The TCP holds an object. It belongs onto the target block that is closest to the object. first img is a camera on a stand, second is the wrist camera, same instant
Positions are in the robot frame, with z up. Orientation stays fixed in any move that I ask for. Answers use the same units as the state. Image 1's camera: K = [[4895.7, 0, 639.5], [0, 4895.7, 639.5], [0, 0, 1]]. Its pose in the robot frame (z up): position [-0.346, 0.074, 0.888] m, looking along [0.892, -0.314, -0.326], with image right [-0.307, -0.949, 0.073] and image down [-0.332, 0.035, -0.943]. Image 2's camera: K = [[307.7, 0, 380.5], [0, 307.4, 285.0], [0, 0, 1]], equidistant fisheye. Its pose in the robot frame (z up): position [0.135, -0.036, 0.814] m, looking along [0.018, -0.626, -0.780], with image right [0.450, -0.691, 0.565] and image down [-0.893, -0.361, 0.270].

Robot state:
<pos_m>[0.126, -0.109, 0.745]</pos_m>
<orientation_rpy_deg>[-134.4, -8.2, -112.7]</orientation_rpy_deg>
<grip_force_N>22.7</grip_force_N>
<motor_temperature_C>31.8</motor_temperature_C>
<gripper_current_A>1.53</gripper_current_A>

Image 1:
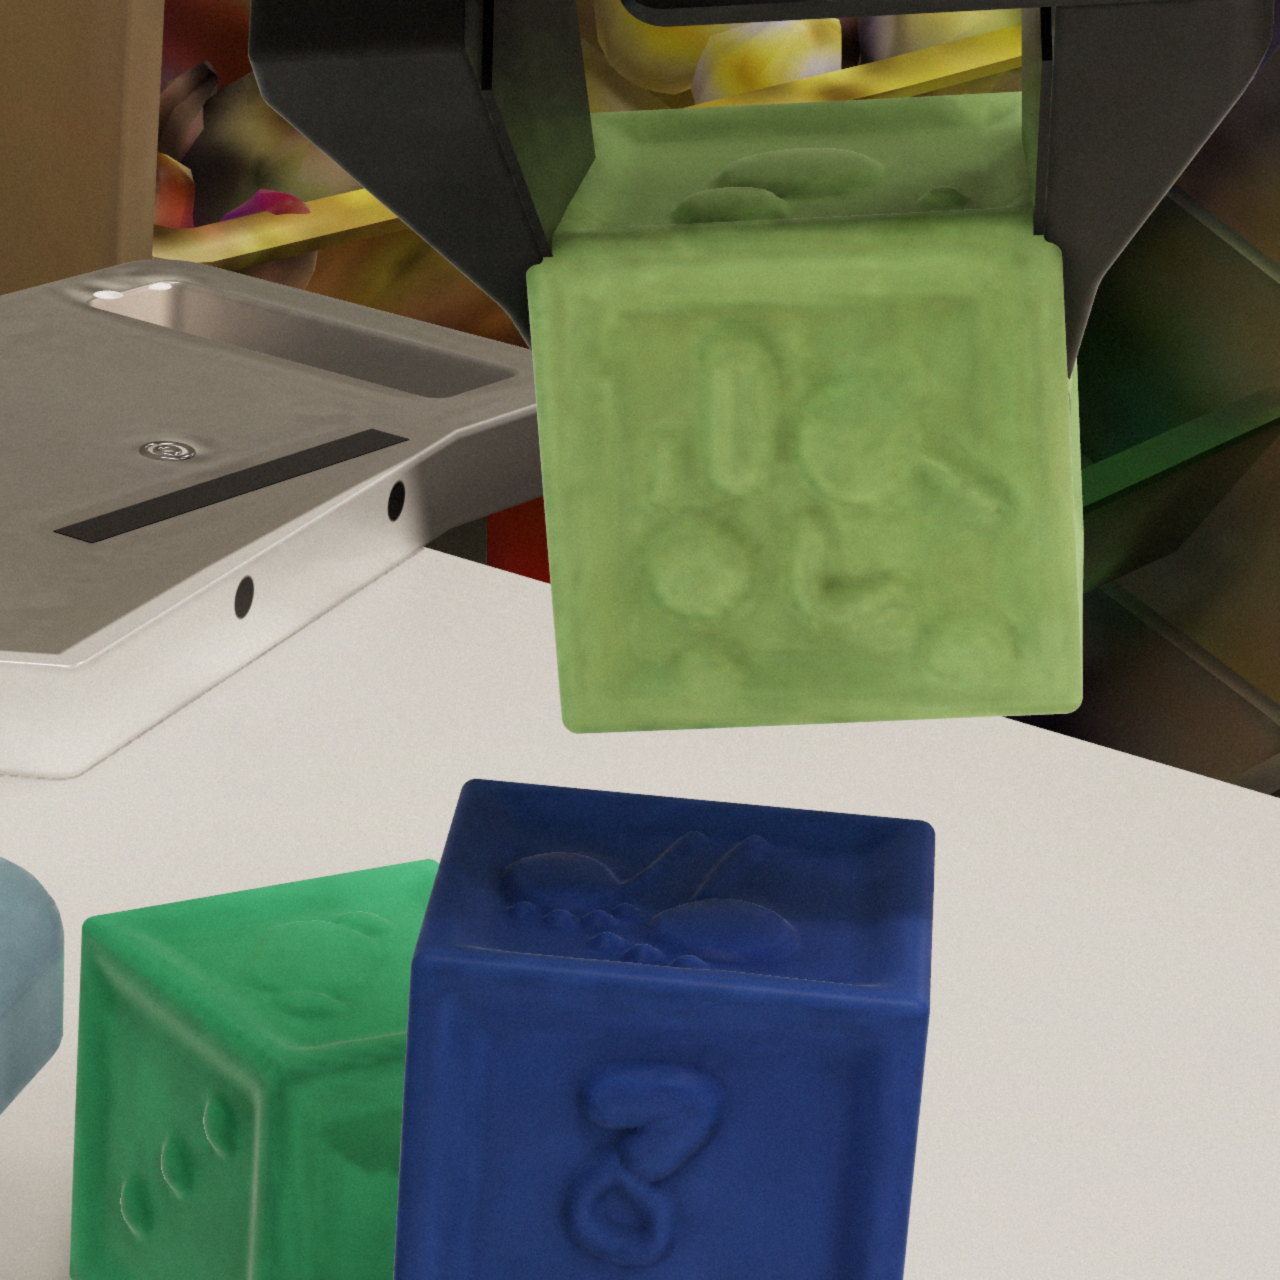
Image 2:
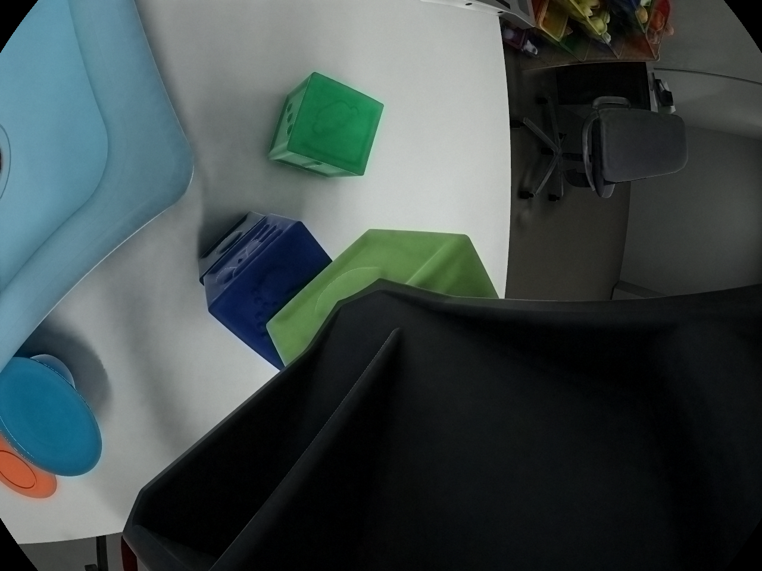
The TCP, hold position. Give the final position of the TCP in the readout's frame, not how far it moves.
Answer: [0.126, -0.109, 0.745]
